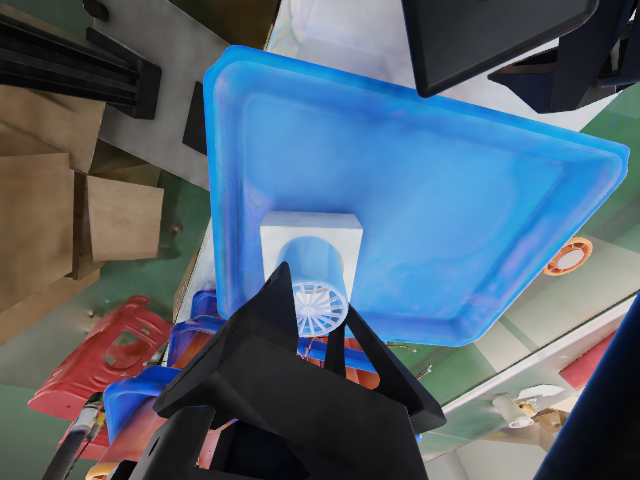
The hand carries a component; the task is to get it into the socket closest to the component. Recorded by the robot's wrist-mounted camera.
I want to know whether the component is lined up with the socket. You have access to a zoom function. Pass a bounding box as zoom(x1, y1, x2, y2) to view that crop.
zoom(240, 180, 400, 340)
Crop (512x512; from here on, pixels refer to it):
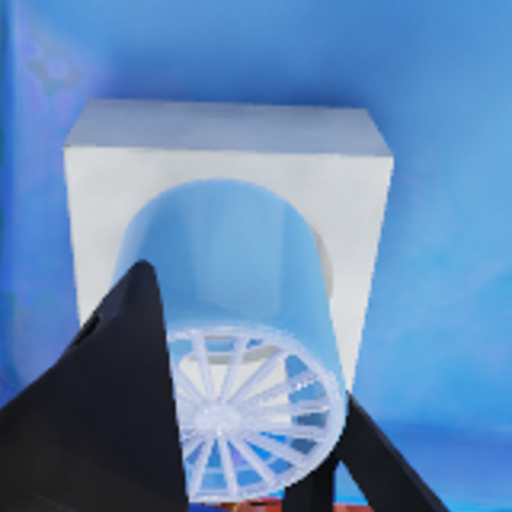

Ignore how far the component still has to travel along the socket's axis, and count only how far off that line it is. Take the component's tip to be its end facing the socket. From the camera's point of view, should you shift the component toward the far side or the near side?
The far side

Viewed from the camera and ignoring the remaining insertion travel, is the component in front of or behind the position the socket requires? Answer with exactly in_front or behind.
in_front
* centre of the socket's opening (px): (228, 286)
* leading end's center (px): (218, 266)
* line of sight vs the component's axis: 35 deg
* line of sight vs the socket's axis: 37 deg
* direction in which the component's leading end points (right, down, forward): [-0.04, -0.48, 0.88]
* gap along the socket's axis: 1.9 mm
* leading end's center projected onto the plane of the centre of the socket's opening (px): (218, 262)
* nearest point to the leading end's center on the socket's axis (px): (228, 290)
